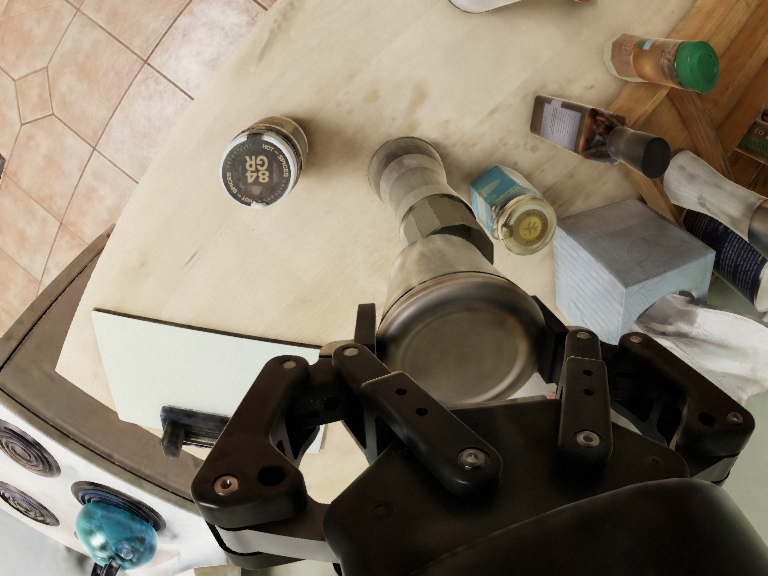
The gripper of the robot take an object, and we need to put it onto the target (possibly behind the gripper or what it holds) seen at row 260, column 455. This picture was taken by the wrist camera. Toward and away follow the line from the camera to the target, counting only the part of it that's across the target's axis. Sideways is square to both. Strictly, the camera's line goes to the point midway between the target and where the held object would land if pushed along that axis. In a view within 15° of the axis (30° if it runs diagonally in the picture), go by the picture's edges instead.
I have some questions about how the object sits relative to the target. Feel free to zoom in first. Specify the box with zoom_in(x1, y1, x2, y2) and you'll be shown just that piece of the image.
zoom_in(330, 120, 600, 390)
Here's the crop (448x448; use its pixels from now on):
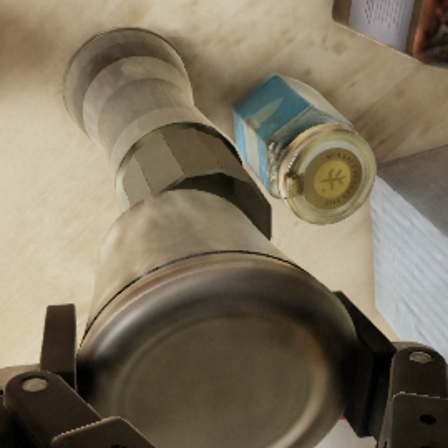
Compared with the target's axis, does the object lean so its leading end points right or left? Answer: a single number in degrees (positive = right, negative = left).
2
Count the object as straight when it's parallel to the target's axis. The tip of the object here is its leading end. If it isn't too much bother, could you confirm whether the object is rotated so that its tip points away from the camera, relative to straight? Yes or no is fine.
Yes
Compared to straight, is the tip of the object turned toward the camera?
No
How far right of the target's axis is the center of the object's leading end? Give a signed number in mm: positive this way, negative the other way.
-11.8
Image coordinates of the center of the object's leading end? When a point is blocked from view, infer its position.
(179, 265)
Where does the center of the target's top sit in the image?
(207, 232)
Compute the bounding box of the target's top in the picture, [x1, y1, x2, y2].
[139, 168, 272, 292]
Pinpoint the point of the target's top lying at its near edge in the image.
(180, 175)
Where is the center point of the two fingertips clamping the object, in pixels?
(193, 323)
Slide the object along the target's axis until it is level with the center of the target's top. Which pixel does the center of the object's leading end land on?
(171, 247)
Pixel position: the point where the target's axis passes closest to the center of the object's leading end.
(216, 249)
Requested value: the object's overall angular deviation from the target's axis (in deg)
5°
